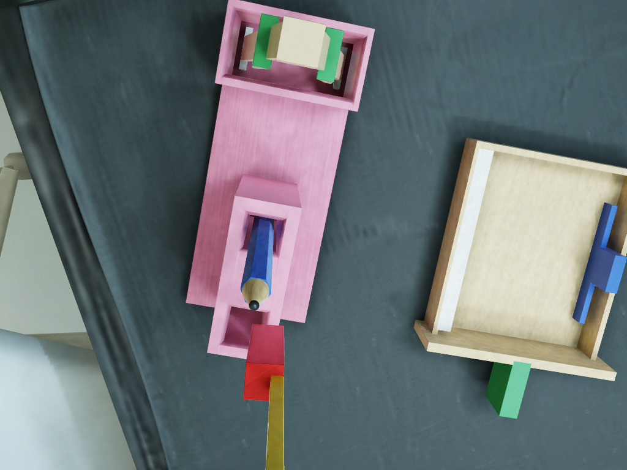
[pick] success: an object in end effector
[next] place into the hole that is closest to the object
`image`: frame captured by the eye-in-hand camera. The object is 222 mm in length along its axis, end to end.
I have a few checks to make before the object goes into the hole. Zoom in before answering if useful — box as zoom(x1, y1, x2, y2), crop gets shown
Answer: zoom(200, 260, 350, 410)
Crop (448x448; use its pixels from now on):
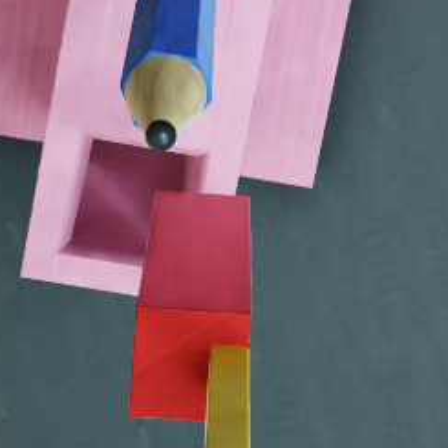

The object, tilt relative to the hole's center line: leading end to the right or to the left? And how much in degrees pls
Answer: 1° right

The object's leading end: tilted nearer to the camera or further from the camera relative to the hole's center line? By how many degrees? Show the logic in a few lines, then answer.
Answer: Leading end at (199, 238)
50 mm back along its center line: (191, 340)
If it were straight, that would be at (193, 374)
The difference has a component of 32.6 px nearer to the camera
At about 6.92 px/mm, that's 32.6 / 6.92 = 4.7 mm
Its tail end leans asin(4.7 / 50) = 5° that way, so its leading end points further from the camera
So: 5° further

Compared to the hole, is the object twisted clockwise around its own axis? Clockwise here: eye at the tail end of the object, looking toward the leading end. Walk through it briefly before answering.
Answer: Across its leading end, its midline runs from (152, 235) to (246, 241)
Matched to the hole, that would run from (153, 230) to (246, 246)
So it's rolled about 6° anticlockwise
So: No

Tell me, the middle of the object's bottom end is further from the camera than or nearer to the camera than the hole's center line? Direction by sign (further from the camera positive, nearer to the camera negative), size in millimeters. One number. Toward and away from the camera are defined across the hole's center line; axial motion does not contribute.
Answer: -4.9

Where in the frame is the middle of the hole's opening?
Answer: (133, 202)

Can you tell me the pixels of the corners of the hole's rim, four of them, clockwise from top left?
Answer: (81, 131), (207, 153), (184, 271), (60, 250)

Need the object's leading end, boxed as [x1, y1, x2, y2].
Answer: [149, 189, 250, 287]

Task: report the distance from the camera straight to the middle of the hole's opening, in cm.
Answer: 35.1 cm

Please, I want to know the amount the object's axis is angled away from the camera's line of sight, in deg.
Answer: 16

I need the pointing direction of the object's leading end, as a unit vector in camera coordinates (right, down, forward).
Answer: [-0.05, -0.12, 0.99]

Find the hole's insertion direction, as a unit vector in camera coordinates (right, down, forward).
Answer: [-0.05, -0.21, 0.98]

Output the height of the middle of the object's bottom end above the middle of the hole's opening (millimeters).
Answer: 26.9

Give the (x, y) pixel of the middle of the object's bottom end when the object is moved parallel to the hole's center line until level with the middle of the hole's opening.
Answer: (202, 181)

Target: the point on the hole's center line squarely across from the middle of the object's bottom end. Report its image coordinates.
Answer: (125, 261)
